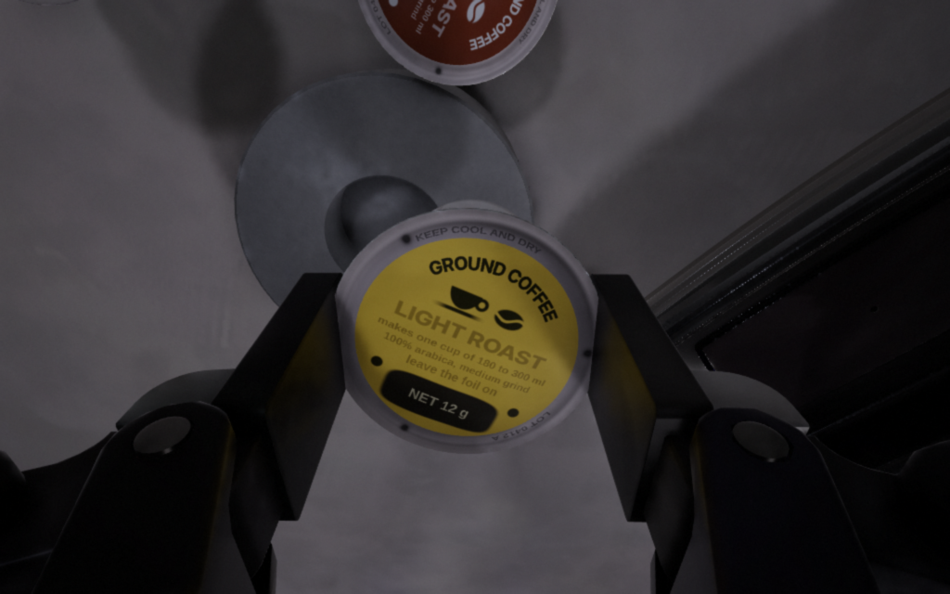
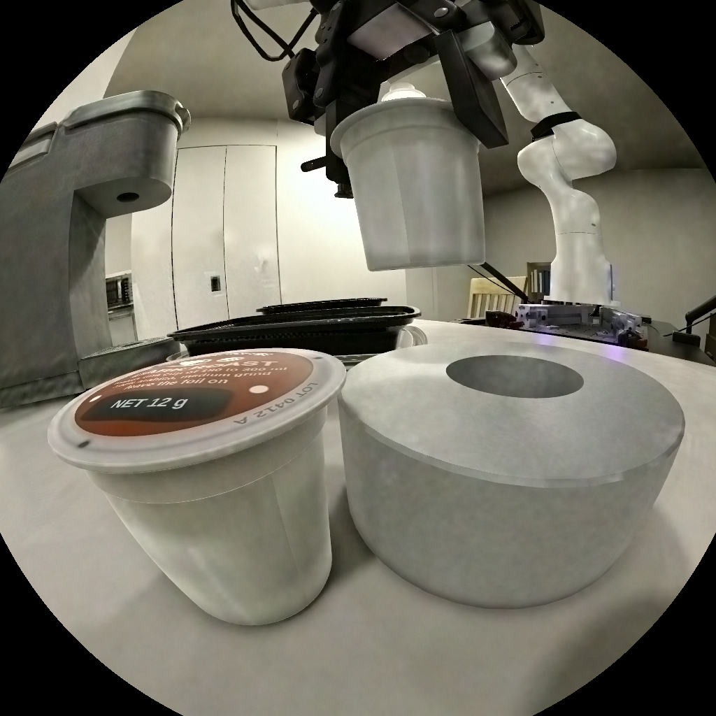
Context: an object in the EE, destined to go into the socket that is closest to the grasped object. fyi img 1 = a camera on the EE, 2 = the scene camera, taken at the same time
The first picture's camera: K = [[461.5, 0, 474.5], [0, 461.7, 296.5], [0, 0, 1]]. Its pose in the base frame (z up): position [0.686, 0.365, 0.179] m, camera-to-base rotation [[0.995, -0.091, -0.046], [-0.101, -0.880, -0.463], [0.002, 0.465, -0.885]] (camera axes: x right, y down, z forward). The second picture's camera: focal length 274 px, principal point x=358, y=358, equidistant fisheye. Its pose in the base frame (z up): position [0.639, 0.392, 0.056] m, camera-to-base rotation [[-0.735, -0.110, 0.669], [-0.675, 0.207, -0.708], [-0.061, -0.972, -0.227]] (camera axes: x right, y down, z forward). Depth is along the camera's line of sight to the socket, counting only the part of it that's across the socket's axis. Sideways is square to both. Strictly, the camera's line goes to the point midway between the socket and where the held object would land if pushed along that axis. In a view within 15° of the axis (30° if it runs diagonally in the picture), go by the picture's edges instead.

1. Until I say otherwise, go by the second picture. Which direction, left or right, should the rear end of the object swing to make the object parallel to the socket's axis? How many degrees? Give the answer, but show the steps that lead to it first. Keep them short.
Leading end at x=426, y=267
30 mm back along its center line: x=415, y=176
If it were straight, that would be at x=419, y=179
The difference has a component of 2.2 px left
At about 3.06 px/mm, that's 2.2 / 3.06 = 0.7 mm
Its rear end leans asin(0.7 / 30) = 1° that way, so its leading end points right
=> Right, 1°
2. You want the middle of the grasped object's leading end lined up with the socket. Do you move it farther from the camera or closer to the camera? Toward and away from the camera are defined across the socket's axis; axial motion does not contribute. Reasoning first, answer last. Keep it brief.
The second picture: leading end at x=426, y=267, socket at x=515, y=371
The first picture: leading end at x=471, y=266, socket at x=386, y=236
Let g be the gap along the axis, d the offset away from the second picture's camera, and s the offset to the right in the second picture
s ≈ -26.8 mm
In the second picture it looks 30.1 mm out along the axis: 0.96 g + 0.26 d + 0.05 s = 30.1
In the first picture it looks 23.9 mm across the axis (right is positive): 0.81 d - 0.59 s = 23.9
Solving: g = 30.0 mm, d = 10.0 mm
=> Closer
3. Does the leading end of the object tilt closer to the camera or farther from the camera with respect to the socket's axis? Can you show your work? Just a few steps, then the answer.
If it were straight, the object would be seen about 95° from end-on
It's seen about 91° from end-on
Its rear end leans 95 - 91 = 4° closer to the camera, so its leading end points farther from the camera
=> Farther
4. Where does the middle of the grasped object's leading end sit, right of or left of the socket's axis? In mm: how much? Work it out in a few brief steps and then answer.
Leading end at x=426, y=267, socket at x=515, y=371
Gap along the axis ≈ 29.8 mm
Pushed straight in, it lands at x=429, y=359
Its miss has a component of 86.9 px left
Scale that way ≈ 3.24 px/mm
Offset = 86.9 / 3.24 = 26.8 mm
=> Left, 26.8 mm
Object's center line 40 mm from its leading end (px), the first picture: x=467, y=334
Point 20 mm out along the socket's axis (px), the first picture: x=374, y=260
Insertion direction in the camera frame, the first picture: [0.00, -0.47, 0.89]
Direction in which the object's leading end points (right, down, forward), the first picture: [0.01, -0.39, 0.92]
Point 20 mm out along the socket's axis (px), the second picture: x=518, y=299
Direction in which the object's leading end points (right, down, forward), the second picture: [0.12, 0.95, 0.29]
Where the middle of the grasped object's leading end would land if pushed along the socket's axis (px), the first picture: x=471, y=229
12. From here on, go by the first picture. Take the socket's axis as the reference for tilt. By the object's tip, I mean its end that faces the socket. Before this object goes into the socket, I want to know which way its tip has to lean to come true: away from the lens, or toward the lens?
Toward the lens
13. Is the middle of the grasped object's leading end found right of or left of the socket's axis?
Right
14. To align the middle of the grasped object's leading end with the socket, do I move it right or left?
Left
